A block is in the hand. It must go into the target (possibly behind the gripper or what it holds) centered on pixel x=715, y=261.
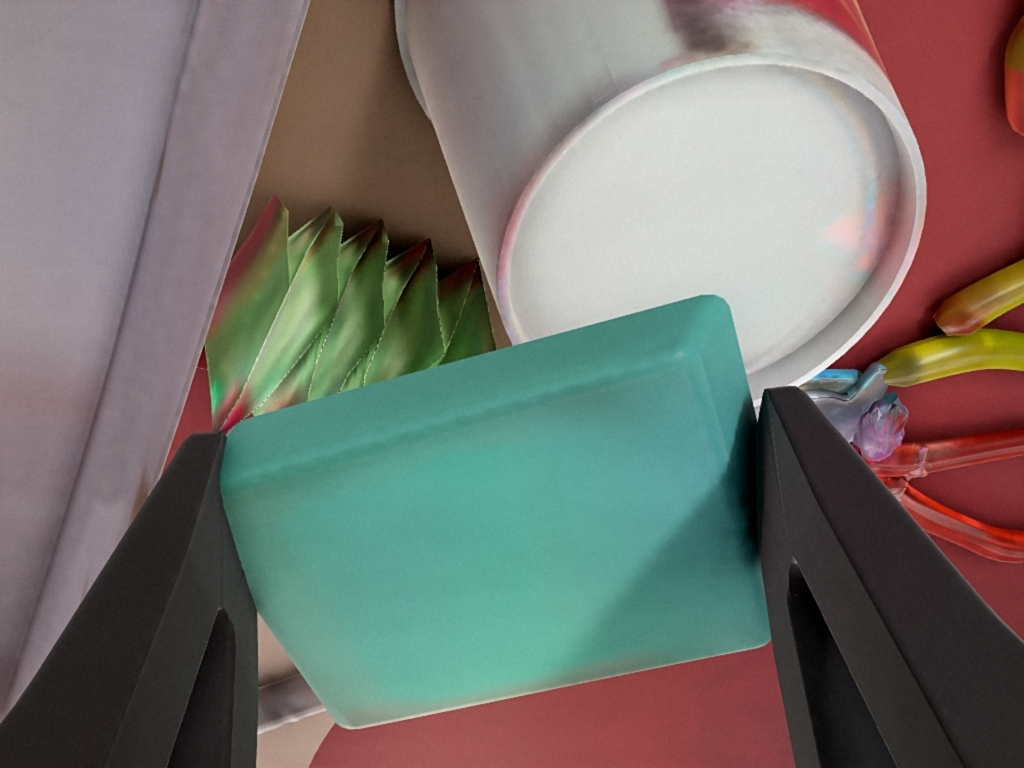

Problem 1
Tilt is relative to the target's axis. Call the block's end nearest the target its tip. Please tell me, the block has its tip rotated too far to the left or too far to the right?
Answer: Too far to the right.
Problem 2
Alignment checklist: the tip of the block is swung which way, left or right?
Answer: right
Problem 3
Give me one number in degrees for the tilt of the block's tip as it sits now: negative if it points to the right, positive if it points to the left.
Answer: -6°
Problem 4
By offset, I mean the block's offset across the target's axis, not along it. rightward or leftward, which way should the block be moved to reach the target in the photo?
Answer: rightward
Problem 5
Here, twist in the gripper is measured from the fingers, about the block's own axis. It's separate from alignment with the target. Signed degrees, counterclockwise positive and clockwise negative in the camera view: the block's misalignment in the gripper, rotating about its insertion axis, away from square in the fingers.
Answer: 14°
